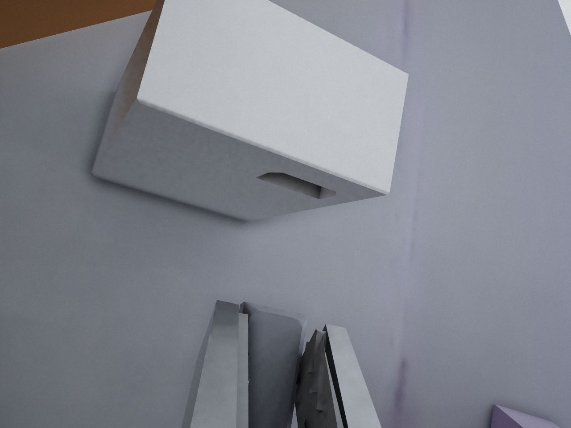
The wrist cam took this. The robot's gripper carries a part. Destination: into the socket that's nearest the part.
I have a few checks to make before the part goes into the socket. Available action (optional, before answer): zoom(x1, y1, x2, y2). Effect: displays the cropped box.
zoom(150, 78, 500, 428)
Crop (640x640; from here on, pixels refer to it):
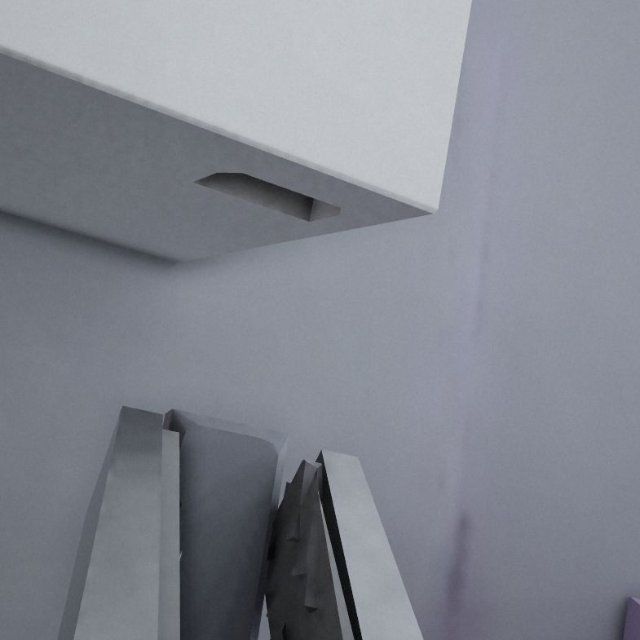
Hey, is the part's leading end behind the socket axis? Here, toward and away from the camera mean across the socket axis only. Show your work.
Leading end at (228, 422), socket at (272, 197)
Gap along the axis ≈ 28.2 mm
Pushed straight in, it lands at (275, 193)
Its miss has a component of 3.7 px toward the viewer
Scale that way ≈ 2.15 px/mm
Offset = 3.7 / 2.15 = 1.7 mm
=> No
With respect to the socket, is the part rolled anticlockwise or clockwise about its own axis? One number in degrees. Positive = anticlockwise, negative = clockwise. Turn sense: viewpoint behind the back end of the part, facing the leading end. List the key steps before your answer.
Across its leading end, its midline runs from (170, 410) to (285, 434)
Matched to the socket, that would run from (174, 408) to (279, 435)
So it's rolled about 14° anticlockwise
=> 14
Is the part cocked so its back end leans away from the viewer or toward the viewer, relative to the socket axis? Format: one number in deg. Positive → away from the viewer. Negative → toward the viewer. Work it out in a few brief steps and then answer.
Leading end at (228, 422)
20 mm back along its center line: (196, 605)
If it were straight, that would be at (192, 601)
The difference has a component of 5.3 px toward the viewer
At about 1.88 px/mm, that's 5.3 / 1.88 = 2.8 mm
Its back end leans asin(2.8 / 20) = 8° that way, so its leading end points away from the viewer
=> -8
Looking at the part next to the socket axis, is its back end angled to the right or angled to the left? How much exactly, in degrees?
1° right
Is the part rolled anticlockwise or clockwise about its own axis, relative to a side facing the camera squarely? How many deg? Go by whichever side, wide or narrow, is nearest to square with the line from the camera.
13° clockwise
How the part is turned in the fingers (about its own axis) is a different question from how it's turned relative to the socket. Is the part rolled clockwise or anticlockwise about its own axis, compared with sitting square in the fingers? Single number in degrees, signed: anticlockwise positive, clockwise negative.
1
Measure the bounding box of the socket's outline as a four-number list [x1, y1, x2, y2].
[196, 172, 340, 221]
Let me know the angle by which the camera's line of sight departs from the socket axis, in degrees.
75
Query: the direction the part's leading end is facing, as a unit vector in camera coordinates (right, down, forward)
[0.17, -0.93, 0.34]
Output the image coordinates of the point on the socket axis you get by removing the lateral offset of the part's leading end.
(226, 422)
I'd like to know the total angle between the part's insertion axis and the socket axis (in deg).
8
